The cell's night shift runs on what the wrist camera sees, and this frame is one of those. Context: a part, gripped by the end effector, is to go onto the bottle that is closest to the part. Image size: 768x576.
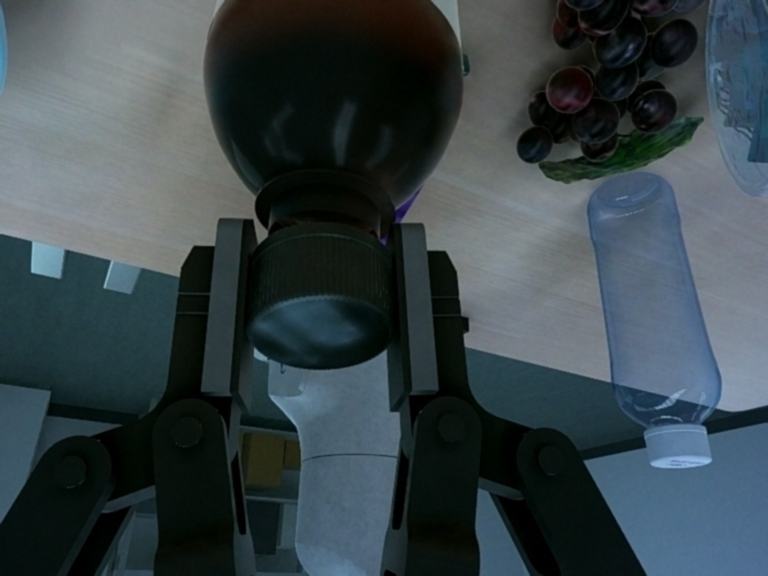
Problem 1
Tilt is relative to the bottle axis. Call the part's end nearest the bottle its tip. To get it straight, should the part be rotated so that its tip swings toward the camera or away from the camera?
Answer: Toward the camera
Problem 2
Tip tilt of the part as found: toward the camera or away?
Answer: As found, the tip is tilted 9° away from the camera.
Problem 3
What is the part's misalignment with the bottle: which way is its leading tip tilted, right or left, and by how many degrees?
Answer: Left, 3 degrees
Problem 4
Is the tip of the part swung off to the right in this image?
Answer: No.
